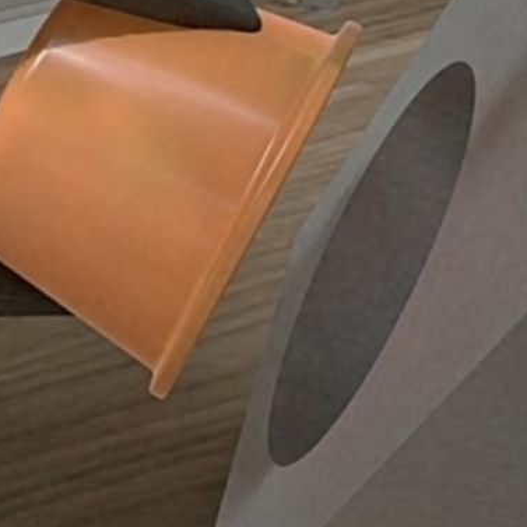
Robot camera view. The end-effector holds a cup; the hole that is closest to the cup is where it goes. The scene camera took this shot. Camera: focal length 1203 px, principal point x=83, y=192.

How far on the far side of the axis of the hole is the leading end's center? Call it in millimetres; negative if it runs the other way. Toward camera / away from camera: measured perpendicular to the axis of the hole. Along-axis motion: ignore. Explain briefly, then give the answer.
Leading end at x=262, y=215, hole at x=362, y=261
Gap along the axis ≈ 16.4 mm
Pushed straight in, it lands at x=362, y=260
Its miss has a component of 0.4 px away from the camera
Scale that way ≈ 1.45 px/mm
Offset = 0.4 / 1.45 = 0.3 mm
Answer: 0.3

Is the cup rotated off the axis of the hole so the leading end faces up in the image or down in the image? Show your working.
Leading end at x=262, y=215
30 mm back along its center line: x=86, y=122
If it were straight, that would be at x=79, y=132
The difference has a component of 12.5 px up in the image
At about 6.63 px/mm, that's 12.5 / 6.63 = 1.9 mm
Its rear end leans asin(1.9 / 30) = 4° that way, so its leading end points down in the image
Answer: Down

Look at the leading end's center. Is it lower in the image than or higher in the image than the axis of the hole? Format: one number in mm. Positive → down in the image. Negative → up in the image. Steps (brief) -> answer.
Leading end at x=262, y=215, hole at x=362, y=261
Gap along the axis ≈ 16.4 mm
Pushed straight in, it lands at x=362, y=260
Its miss has a component of 1.1 px up in the image
Scale that way ≈ 6.72 px/mm
Offset = 1.1 / 6.72 = 0.2 mm
Answer: -0.2

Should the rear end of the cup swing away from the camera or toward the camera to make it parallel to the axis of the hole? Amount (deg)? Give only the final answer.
6° toward
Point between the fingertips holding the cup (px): x=176, y=163
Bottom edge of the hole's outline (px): x=271, y=458
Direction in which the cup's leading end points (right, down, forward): [0.87, 0.47, -0.12]
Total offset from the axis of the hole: 0.3 mm
